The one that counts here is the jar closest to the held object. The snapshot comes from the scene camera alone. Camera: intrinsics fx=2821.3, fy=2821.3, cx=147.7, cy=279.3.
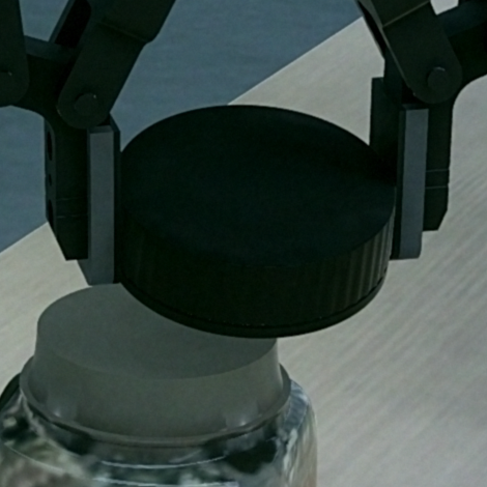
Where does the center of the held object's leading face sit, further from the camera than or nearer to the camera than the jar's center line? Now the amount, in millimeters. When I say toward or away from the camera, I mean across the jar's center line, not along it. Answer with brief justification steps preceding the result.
Leading end at [247, 252], jar at [157, 327]
Gap along the axis ≈ 18.3 mm
Pushed straight on, it lands at [244, 326]
Its miss has a component of 4.1 px further from the camera
Scale that way ≈ 1.79 px/mm
Offset = 4.1 / 1.79 = 2.3 mm
Final answer: further, 2.3 mm
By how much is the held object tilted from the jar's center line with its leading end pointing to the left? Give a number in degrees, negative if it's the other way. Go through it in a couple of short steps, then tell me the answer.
Leading end at [247, 252]
10 mm back along its center line: [250, 216]
If it were straight, that would be at [249, 211]
The difference has a component of 1.5 px to the right
At about 4.48 px/mm, that's 1.5 / 4.48 = 0.3 mm
Its top leans asin(0.3 / 10) = 2° that way, so its leading end points to the left
Final answer: 2
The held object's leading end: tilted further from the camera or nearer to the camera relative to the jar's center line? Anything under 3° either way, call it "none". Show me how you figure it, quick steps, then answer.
Leading end at [247, 252]
10 mm back along its center line: [250, 216]
If it were straight, that would be at [249, 211]
The difference has a component of 3.9 px nearer to the camera
At about 1.66 px/mm, that's 3.9 / 1.66 = 2.3 mm
Its top leans asin(2.3 / 10) = 13° that way, so its leading end points further from the camera
Final answer: further
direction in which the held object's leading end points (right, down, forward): [-0.05, 0.80, 0.60]
